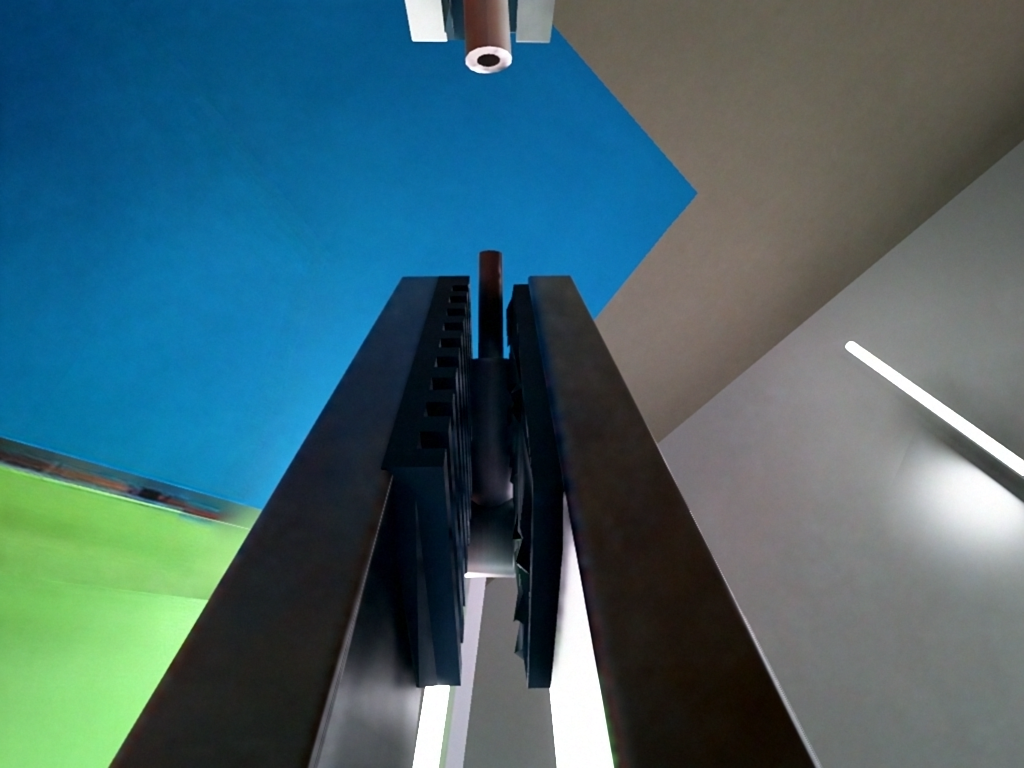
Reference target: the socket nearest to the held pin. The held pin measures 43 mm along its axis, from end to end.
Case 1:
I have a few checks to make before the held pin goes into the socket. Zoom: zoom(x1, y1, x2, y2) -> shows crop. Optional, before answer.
zoom(130, 0, 680, 550)
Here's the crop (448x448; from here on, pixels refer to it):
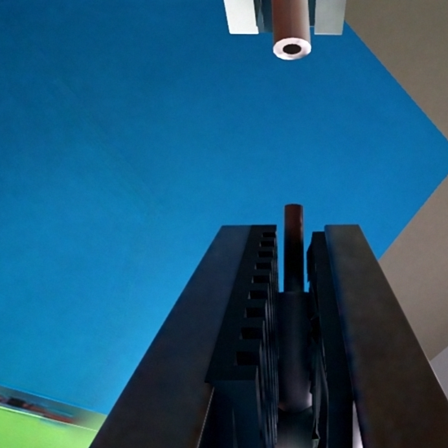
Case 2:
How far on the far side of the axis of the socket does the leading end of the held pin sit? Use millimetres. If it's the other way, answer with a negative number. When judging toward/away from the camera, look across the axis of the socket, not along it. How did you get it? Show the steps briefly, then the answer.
Leading end at (293, 204), socket at (292, 48)
Gap along the axis ≈ 27.4 mm
Pushed straight in, it lands at (292, 38)
Its miss has a component of 9.7 px towards the camera
Scale that way ≈ 3.69 px/mm
Offset = 9.7 / 3.69 = 2.6 mm
Final answer: -2.6
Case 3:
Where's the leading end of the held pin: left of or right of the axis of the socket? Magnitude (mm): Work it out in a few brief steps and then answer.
Leading end at (293, 204), socket at (292, 48)
Gap along the axis ≈ 27.4 mm
Pushed straight in, it lands at (292, 38)
Its miss has a component of 0.3 px right
Scale that way ≈ 5.94 px/mm
Offset = 0.3 / 5.94 = 0.1 mm
Final answer: right, 0.1 mm
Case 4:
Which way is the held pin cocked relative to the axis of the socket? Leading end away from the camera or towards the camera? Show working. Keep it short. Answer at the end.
If it were straight, the held pin would be seen about 76° from end-on
It's seen about 72° from end-on
Its rear end leans 76 - 72 = 4° towards the camera, so its leading end points away from the camera
Final answer: away
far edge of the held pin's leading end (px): (293, 208)
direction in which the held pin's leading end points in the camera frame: [-0.01, -1.00, 0.06]
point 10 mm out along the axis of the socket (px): (292, 107)
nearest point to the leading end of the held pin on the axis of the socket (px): (293, 208)
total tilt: 4°
